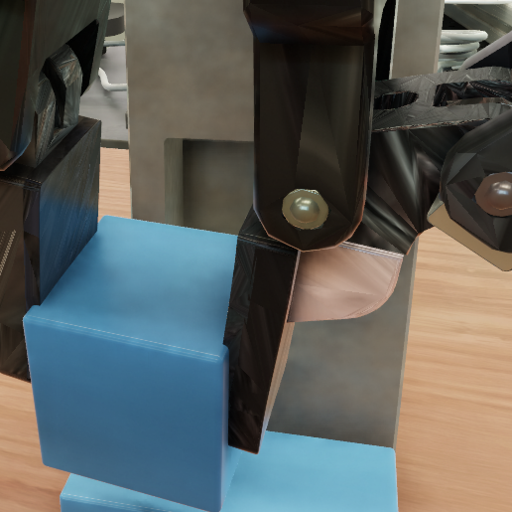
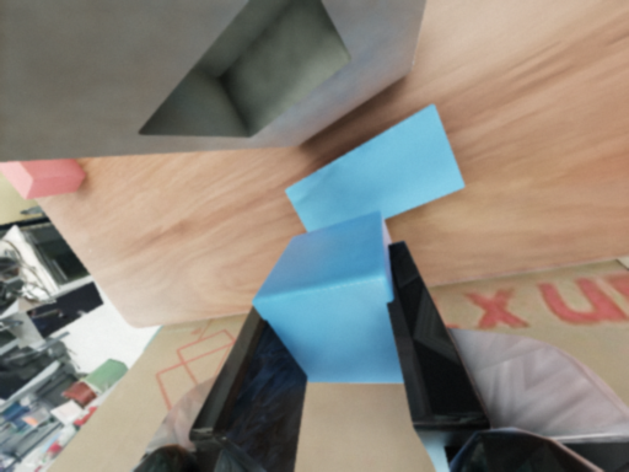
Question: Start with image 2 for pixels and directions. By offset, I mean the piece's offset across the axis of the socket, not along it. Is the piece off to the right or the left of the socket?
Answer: It's off to the left.
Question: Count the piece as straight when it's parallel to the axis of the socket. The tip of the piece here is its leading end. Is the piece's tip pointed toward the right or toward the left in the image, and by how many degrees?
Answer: Toward the right, 2°
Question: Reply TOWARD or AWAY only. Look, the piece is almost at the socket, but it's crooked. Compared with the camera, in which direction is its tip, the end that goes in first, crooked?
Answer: TOWARD
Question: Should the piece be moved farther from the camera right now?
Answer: No
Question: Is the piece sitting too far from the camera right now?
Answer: Yes
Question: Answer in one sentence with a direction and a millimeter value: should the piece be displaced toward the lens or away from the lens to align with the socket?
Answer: It should be displaced 2 mm toward the lens.
